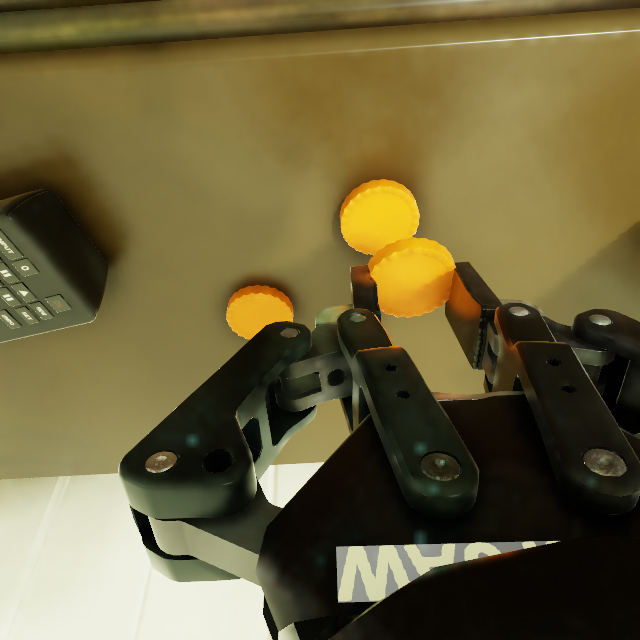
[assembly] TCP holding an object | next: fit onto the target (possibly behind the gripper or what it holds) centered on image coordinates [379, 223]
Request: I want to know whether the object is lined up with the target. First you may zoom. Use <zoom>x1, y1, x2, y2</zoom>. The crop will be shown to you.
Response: <zoom>280, 150, 500, 370</zoom>
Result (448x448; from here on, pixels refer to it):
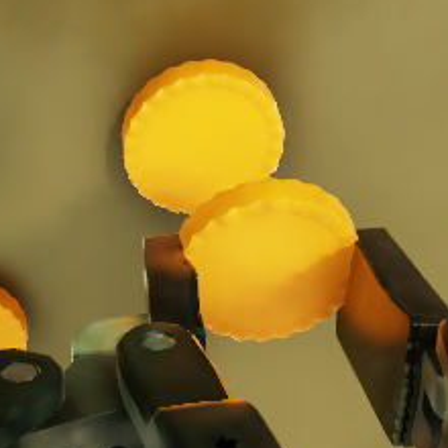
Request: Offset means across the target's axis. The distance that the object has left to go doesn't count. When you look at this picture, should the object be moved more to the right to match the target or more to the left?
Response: left
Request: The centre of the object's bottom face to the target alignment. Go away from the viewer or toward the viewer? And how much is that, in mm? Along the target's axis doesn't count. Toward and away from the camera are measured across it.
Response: 3.6 mm toward
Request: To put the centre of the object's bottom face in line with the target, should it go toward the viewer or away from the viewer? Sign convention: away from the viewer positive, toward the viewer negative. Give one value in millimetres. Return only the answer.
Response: -3.6
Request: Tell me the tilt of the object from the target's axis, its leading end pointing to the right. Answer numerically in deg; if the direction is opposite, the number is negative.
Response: +1.8
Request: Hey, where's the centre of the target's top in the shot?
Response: (203, 149)
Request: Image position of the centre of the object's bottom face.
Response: (262, 251)
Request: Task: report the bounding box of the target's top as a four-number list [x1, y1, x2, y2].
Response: [125, 75, 284, 214]
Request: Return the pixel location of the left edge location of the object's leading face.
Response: (174, 272)
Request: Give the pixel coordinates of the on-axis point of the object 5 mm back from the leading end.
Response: (266, 270)
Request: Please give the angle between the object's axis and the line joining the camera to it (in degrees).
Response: 41.0
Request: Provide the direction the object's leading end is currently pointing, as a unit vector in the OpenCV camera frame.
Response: [0.00, -0.71, 0.70]
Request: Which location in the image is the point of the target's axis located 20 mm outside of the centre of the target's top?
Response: (216, 208)
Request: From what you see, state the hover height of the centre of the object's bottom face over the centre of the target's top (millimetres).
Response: 31.1
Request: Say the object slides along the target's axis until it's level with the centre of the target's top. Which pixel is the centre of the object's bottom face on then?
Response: (236, 155)
